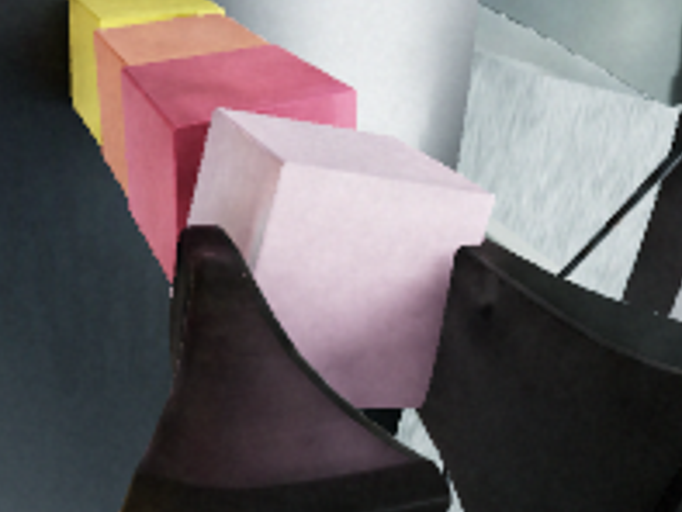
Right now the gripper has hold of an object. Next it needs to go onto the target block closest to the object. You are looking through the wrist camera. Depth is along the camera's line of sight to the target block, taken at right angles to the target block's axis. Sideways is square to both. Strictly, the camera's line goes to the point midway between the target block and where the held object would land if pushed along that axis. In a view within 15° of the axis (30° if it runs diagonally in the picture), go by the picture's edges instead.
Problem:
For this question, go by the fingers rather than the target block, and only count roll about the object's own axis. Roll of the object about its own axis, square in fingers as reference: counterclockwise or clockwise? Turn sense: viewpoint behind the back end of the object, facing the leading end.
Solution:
Clockwise
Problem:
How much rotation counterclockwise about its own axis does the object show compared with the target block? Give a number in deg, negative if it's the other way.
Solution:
-16
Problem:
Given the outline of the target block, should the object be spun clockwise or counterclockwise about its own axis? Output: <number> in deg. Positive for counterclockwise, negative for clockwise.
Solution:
+16
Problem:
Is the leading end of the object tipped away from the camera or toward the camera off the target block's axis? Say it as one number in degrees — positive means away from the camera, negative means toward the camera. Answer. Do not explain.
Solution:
+11
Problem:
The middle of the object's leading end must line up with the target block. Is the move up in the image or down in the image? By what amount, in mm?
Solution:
Up, 0.7 mm
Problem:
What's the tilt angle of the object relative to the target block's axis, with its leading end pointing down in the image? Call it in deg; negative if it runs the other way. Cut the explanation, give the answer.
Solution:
0
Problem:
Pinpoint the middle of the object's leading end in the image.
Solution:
(284,217)
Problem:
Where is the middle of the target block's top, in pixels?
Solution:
(269,196)
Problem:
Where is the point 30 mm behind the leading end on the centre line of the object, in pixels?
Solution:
(353,289)
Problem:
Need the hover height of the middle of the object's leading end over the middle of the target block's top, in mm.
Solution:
7.9 mm
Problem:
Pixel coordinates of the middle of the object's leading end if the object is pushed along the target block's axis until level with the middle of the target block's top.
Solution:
(265,197)
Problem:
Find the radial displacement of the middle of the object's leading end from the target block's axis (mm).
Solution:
0.8 mm
